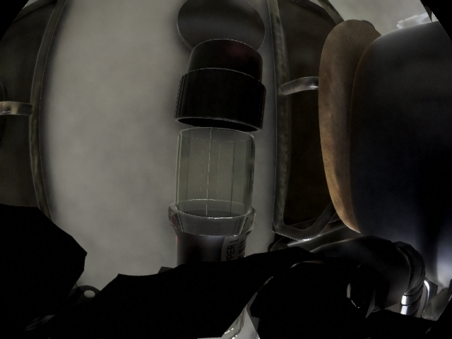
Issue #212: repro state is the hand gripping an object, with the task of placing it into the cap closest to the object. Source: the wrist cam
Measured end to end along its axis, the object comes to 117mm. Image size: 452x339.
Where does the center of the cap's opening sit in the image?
(217, 125)
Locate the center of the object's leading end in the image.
(216, 135)
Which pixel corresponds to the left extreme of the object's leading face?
(179, 133)
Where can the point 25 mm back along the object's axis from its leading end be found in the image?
(213, 186)
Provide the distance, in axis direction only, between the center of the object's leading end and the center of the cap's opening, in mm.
5.0
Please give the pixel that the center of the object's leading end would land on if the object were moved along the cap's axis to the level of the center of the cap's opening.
(217, 125)
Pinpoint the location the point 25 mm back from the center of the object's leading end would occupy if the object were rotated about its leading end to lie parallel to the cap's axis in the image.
(210, 185)
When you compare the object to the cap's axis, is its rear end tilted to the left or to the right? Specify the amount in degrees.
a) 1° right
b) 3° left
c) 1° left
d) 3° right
d
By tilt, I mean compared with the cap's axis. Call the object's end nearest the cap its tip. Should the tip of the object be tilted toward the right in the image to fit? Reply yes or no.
yes
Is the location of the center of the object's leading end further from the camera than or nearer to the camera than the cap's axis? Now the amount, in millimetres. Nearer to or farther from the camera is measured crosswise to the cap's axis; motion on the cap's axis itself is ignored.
Can't tell exactly from this view: somewhere between 13.0 mm nearer and 5.0 mm further. A closer look or another angle would help.
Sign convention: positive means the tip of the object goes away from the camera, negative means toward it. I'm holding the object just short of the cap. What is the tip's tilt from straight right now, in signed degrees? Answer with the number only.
7
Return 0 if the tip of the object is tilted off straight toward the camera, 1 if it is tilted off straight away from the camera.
1
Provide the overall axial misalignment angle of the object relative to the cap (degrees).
7
